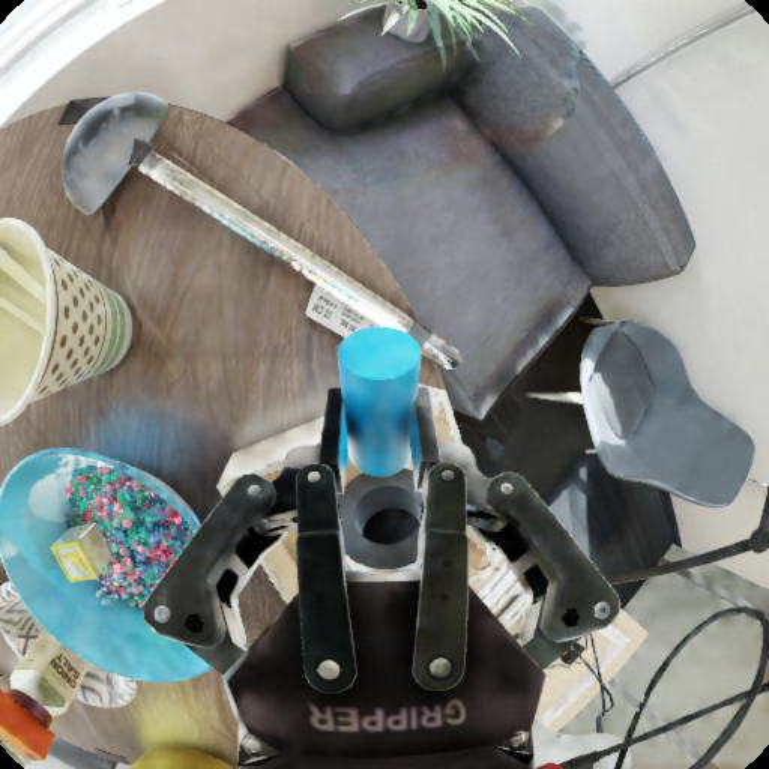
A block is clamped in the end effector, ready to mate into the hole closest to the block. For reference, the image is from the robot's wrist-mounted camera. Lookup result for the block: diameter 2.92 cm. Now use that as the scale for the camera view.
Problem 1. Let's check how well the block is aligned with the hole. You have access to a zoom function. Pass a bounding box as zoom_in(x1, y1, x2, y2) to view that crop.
zoom_in(220, 270, 540, 590)
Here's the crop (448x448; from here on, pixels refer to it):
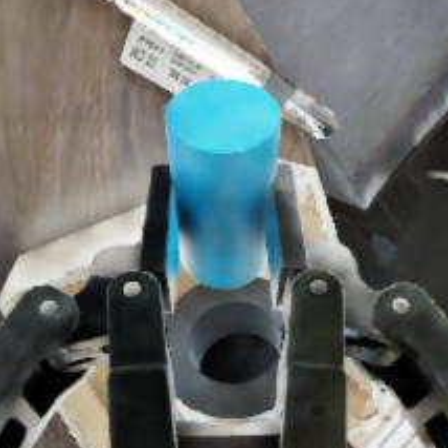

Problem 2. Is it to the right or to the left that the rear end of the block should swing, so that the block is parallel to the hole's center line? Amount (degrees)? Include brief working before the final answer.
Leading end at (224, 252)
50 mm back along its center line: (223, 140)
If it were straight, that would be at (201, 139)
The difference has a component of 21.1 px to the right
At about 3.81 px/mm, that's 21.1 / 3.81 = 5.5 mm
Its rear end leans asin(5.5 / 50) = 6° that way, so its leading end points to the left
Answer: Left, 6 deg

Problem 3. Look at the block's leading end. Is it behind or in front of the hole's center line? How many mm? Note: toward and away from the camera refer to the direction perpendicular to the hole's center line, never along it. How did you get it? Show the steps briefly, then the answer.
Leading end at (224, 252), hole at (233, 341)
Gap along the axis ≈ 29.5 mm
Pushed straight in, it lands at (233, 298)
Its miss has a component of 41.8 px away from the viewer
Scale that way ≈ 2.33 px/mm
Offset = 41.8 / 2.33 = 17.9 mm
Answer: Behind, 17.9 mm

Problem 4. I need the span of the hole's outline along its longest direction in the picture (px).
93 px

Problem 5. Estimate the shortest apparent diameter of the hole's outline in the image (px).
81 px

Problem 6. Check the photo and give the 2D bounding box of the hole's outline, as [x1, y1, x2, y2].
[188, 301, 280, 383]

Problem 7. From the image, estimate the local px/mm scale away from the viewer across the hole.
2.4

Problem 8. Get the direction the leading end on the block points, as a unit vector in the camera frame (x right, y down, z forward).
[0.00, 0.72, 0.69]

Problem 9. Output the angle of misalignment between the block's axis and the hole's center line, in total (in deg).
7 deg
